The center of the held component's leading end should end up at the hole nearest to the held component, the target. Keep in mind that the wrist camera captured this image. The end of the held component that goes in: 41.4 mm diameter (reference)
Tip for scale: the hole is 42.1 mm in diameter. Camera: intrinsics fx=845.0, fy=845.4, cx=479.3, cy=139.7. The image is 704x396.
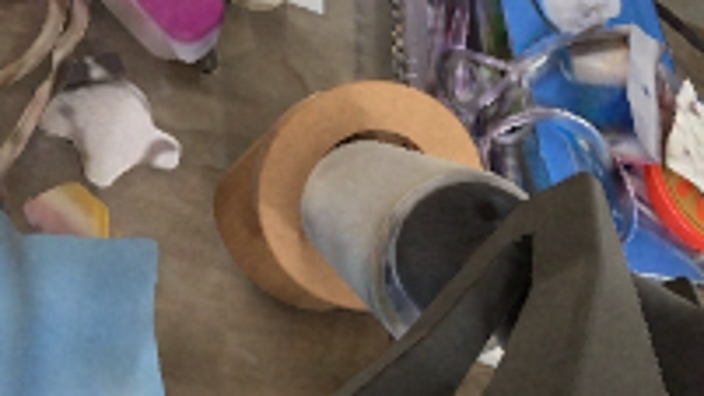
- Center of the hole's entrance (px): x=376, y=195

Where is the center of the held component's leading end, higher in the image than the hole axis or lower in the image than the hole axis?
Lower
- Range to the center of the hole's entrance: 27.5 cm
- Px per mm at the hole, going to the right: 3.1

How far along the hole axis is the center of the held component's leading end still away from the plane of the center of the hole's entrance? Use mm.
Unclear from nearly end-on: roughly 0 to 7 mm. A side view would settle it.

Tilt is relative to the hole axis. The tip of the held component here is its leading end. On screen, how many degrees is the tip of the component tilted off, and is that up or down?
4°, up

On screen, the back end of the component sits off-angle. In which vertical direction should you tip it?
Up
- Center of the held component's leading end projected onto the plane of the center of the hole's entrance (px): x=363, y=204
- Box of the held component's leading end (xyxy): [300, 140, 426, 268]
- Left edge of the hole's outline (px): x=309, y=197
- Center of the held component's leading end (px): x=365, y=204

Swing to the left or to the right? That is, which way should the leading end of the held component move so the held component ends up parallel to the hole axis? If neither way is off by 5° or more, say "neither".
neither
